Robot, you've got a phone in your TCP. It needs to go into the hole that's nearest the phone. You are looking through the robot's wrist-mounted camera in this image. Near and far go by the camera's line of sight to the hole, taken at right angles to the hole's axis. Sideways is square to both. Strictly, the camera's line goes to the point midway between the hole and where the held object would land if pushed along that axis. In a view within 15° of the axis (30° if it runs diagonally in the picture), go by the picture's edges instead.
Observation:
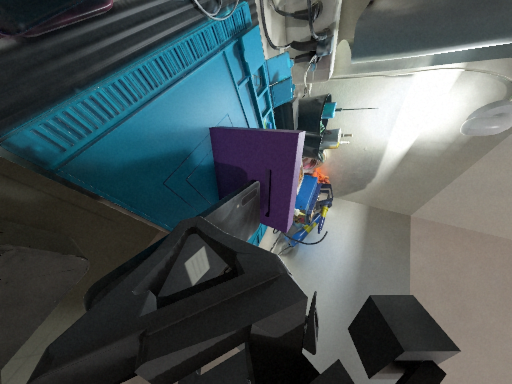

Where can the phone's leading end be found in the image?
(258, 203)
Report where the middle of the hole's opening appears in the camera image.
(267, 194)
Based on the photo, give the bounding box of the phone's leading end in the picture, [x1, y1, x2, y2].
[255, 180, 260, 223]
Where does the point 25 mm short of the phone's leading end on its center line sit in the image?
(247, 213)
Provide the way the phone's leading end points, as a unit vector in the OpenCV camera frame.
[0.51, -0.41, 0.75]
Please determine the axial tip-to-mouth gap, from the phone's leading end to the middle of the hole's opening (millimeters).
17.4 mm
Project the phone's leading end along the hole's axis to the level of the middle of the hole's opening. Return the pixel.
(264, 197)
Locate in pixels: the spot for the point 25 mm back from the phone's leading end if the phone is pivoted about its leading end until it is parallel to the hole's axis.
(247, 213)
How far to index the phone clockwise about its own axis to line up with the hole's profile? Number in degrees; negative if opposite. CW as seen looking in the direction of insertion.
0.7
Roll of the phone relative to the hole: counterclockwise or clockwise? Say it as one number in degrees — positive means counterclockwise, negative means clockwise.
0.7
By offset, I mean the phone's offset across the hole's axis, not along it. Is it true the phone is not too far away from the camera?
No
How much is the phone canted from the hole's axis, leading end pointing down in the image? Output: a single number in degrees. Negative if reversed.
-0.4
